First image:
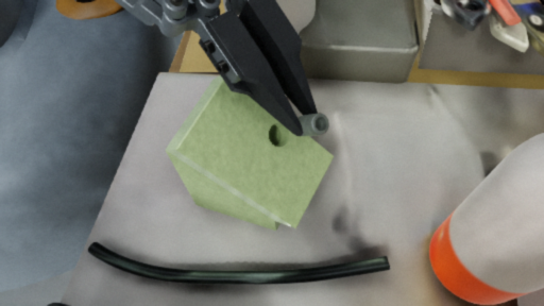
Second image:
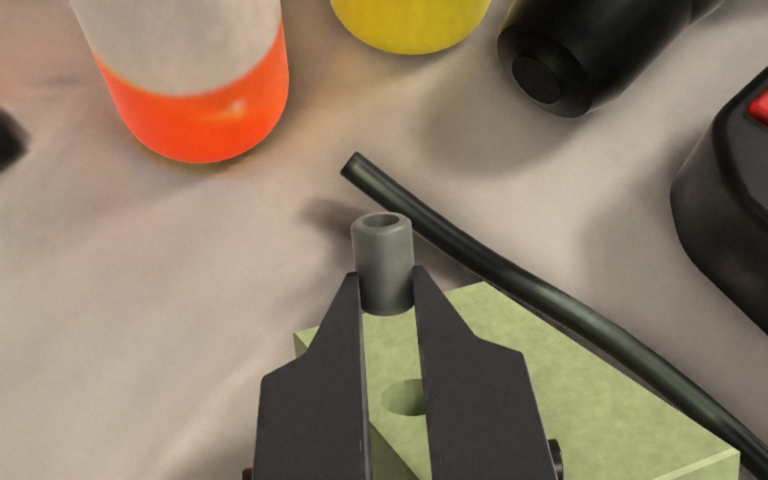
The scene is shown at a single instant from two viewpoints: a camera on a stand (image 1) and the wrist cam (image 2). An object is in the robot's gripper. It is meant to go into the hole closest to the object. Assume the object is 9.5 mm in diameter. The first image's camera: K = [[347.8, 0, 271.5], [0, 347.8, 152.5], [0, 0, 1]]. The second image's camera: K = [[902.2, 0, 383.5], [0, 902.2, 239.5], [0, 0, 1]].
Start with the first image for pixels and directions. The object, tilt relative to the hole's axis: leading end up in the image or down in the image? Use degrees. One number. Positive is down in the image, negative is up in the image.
-1
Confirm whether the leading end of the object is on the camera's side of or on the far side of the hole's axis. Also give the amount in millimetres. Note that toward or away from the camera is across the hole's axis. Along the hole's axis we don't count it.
far side, 2.2 mm
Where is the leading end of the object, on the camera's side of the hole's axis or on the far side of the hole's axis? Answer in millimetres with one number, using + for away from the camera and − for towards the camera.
2.2
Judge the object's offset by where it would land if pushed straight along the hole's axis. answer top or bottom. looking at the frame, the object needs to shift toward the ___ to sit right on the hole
bottom
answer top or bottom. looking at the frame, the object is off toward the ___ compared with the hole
top
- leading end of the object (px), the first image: (302, 126)
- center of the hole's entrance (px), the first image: (279, 134)
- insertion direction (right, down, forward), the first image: [-0.46, 0.00, 0.89]
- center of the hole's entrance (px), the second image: (415, 396)
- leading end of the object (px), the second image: (388, 305)
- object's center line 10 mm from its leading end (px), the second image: (383, 248)
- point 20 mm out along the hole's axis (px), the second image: (407, 291)
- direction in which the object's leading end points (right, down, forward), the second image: [0.08, 0.93, 0.35]
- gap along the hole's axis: 18.7 mm
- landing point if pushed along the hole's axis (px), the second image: (396, 403)
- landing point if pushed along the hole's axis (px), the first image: (282, 128)
